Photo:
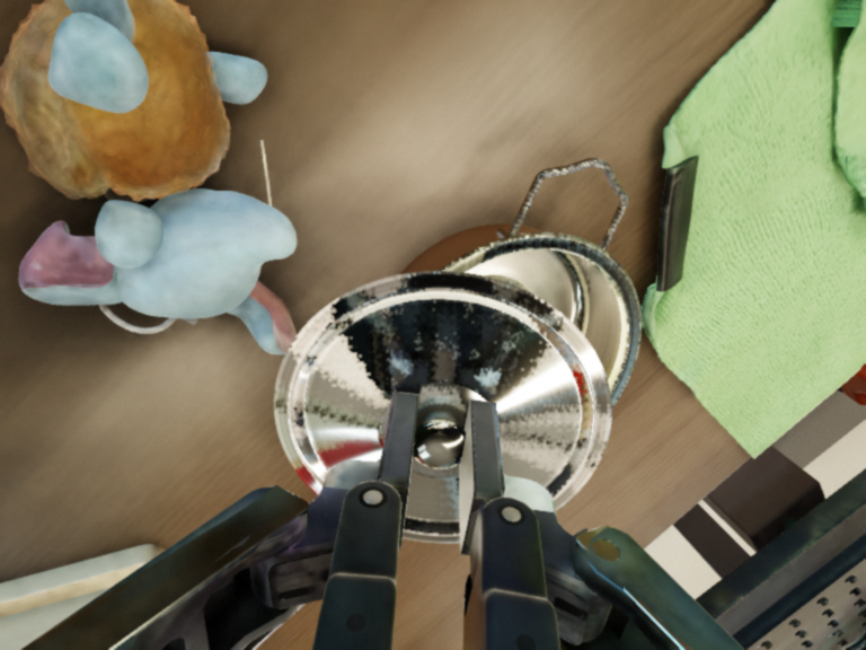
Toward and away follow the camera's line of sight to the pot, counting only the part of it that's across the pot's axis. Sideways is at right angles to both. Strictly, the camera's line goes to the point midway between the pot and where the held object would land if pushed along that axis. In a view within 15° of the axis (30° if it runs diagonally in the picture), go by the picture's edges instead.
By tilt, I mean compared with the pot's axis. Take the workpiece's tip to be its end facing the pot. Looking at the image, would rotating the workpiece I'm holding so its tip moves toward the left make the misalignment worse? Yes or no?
No

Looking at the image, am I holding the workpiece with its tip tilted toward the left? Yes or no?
No

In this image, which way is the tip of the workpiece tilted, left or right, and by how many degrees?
Right, 18 degrees

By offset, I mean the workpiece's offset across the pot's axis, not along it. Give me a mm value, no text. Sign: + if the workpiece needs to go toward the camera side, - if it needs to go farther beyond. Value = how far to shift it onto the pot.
-17.6

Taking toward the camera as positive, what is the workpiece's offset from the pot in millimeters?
17.6 mm

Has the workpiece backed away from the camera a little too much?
No

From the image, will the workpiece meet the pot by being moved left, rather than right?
No

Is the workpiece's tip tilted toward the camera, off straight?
No.

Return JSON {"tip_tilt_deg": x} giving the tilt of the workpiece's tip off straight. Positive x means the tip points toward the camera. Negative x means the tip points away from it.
{"tip_tilt_deg": -12}
